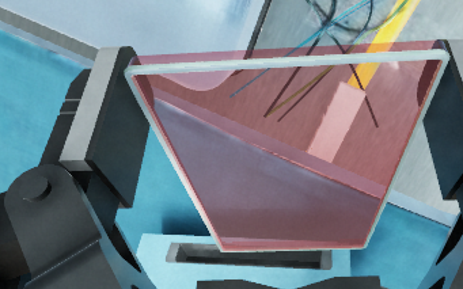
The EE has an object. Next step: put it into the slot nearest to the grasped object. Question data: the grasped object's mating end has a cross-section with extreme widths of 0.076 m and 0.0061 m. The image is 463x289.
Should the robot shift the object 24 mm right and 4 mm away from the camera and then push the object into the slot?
No. That move goes the wrong way. Tilt the object's rear end 3° away from the camera, pivoting on its leading end. Turn it 4° clockwise, as seen from its rear end. Shift the object 24 mm left and 4 mm away from the camera. Then slide it straight in.
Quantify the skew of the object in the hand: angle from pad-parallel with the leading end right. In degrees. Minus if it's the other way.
1
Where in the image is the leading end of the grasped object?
[293, 246]
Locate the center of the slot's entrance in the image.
[248, 255]
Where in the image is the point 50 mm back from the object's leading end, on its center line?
[291, 199]
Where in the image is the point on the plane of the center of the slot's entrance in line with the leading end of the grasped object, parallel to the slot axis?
[293, 257]
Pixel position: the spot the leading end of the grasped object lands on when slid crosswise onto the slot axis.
[246, 244]
